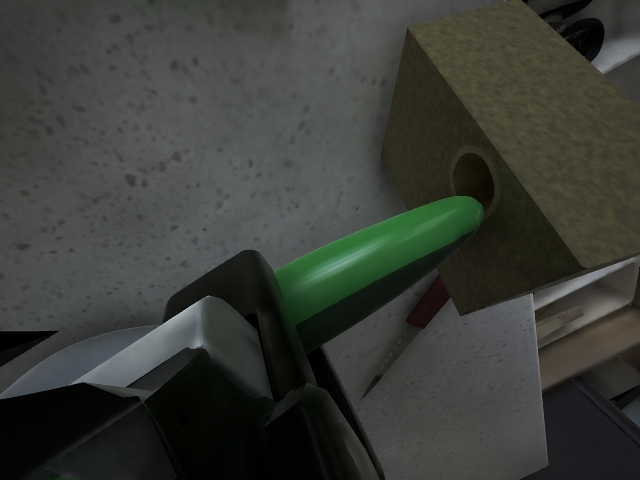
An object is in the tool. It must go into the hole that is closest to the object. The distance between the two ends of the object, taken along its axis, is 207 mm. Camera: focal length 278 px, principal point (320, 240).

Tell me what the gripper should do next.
Swing the object's back end 13° toward the top of the picture, pivoting on its leading end. Shift the object 0.0055 m toward the top of the picture and 0.0047 m further from the camera. Then guide it straight in.
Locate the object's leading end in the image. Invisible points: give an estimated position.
(477, 205)
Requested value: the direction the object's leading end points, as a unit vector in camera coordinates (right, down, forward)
[0.87, -0.49, 0.07]
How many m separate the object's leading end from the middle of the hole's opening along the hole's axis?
0.0032 m
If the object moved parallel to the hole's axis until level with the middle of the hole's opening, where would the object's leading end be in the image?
(489, 201)
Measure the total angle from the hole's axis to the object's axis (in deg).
13
